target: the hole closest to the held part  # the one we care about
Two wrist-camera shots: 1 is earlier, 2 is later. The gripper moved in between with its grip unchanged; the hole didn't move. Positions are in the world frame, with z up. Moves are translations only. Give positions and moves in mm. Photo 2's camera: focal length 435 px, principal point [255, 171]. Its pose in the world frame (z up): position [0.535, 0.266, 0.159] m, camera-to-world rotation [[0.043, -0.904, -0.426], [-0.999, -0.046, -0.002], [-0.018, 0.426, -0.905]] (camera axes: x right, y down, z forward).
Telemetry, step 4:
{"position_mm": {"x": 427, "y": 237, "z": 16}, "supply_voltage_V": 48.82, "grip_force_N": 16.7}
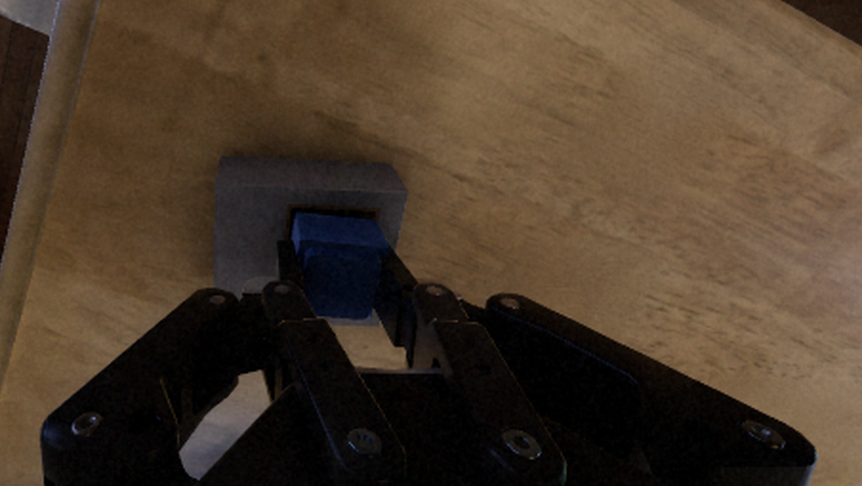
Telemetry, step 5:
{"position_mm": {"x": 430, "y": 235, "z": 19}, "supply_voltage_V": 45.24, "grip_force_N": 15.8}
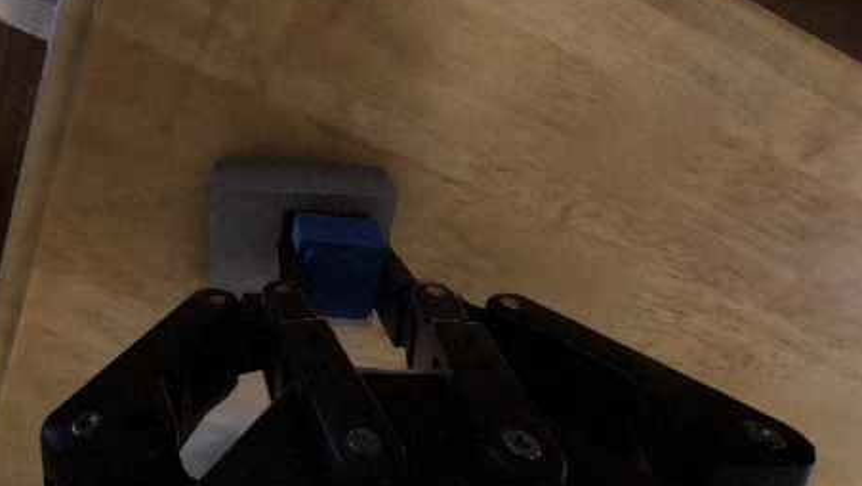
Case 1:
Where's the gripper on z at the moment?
19

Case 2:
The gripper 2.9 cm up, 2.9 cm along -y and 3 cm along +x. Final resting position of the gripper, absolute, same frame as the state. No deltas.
{"x": 460, "y": 206, "z": 48}
